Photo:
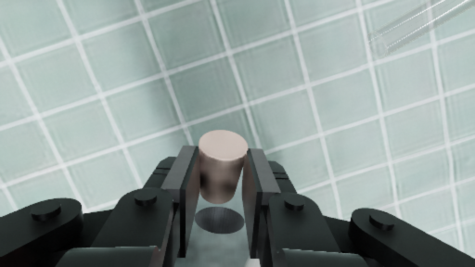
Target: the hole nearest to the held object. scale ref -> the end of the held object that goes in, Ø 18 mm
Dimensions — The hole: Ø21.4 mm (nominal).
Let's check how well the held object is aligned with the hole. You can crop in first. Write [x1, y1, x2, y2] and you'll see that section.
[120, 87, 300, 267]
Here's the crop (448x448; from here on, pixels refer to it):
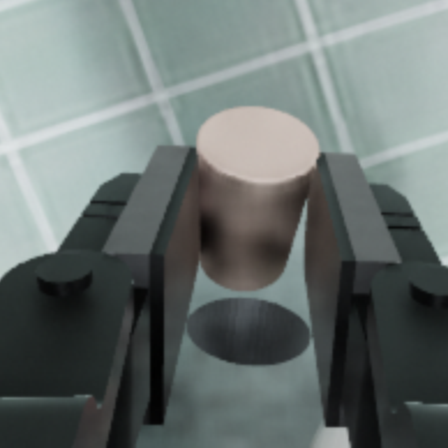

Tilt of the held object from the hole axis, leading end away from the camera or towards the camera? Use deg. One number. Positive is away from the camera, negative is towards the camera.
24

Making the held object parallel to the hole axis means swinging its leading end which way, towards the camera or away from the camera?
towards

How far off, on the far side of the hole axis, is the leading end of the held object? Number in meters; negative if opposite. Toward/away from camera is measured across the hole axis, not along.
0.0069

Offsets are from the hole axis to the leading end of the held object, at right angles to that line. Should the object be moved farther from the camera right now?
No

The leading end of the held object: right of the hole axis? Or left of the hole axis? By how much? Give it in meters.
0.0027 m left

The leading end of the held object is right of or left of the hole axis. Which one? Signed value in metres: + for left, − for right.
0.0027

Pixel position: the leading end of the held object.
x=242, y=257

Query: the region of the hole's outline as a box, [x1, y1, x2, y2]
[186, 297, 310, 365]

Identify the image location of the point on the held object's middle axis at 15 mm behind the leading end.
x=251, y=196

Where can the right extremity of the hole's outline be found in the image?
x=310, y=335

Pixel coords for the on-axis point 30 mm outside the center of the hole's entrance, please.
x=270, y=162

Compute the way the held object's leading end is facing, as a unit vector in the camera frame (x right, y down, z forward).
[-0.14, 0.81, 0.58]

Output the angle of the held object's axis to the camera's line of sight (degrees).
42

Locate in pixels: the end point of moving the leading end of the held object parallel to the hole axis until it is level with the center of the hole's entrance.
x=236, y=306
